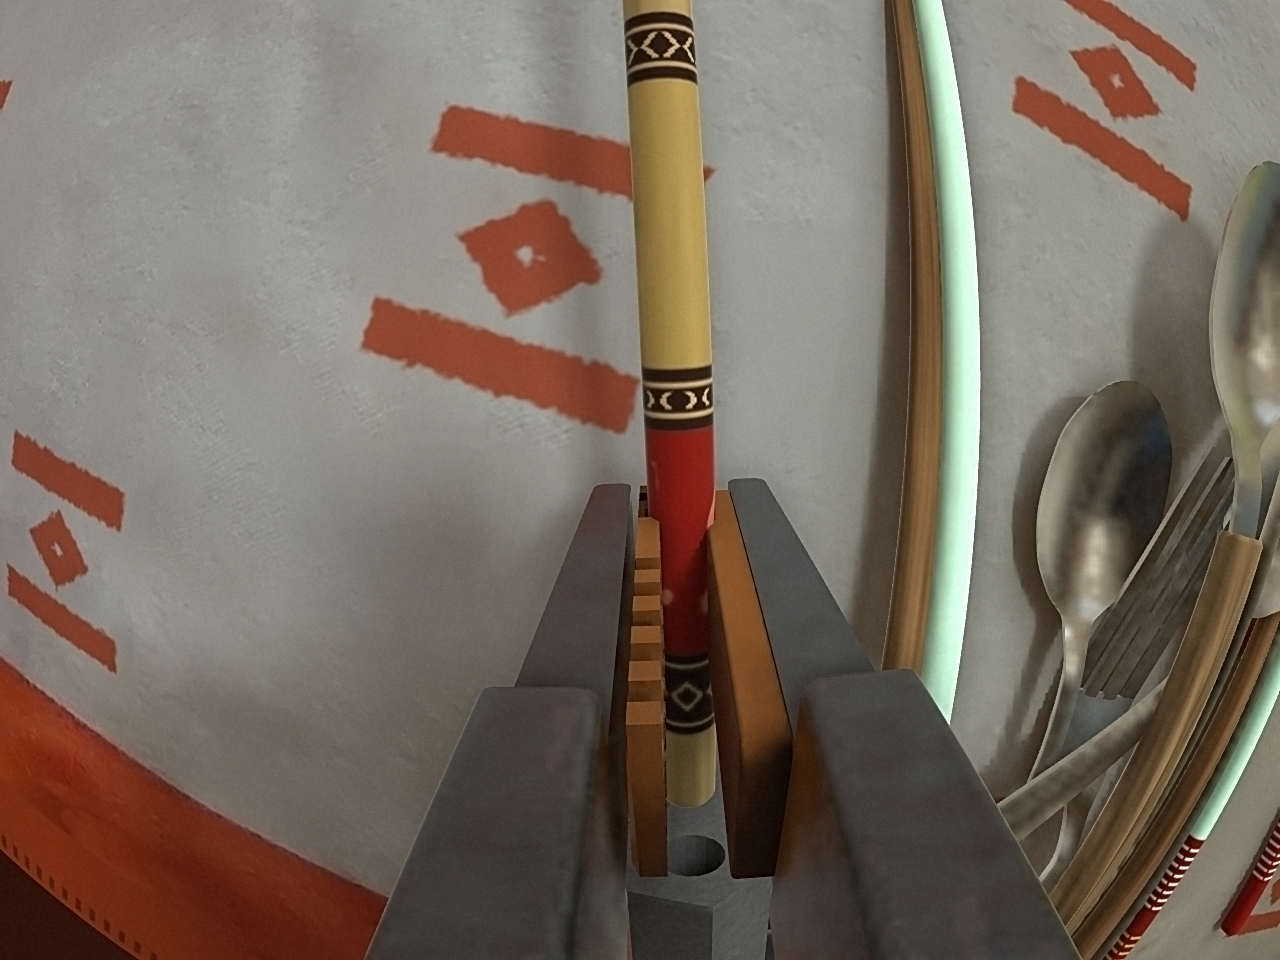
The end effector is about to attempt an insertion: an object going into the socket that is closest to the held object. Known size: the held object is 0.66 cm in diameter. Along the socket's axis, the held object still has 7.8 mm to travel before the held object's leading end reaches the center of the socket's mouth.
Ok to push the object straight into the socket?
No. Swing the object's back end 10.8° away from the camera, pivoting on its leading end. Shift the object 3.2 mm towards the camera. Then slide it straight in.
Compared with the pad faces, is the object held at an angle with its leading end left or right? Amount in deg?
right, 0.1°
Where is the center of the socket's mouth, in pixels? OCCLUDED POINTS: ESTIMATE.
(691, 855)
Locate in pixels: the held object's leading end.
(688, 792)
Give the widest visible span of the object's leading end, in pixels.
54 px
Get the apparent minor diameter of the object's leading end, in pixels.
37 px
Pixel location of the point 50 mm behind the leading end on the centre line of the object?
(676, 381)
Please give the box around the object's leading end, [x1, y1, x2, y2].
[661, 774, 715, 811]
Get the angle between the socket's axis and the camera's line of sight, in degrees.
49.8°
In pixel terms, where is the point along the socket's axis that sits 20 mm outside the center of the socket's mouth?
(689, 720)
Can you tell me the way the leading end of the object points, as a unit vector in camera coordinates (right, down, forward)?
[0.05, 0.95, 0.30]
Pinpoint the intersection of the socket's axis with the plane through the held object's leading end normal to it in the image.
(691, 807)
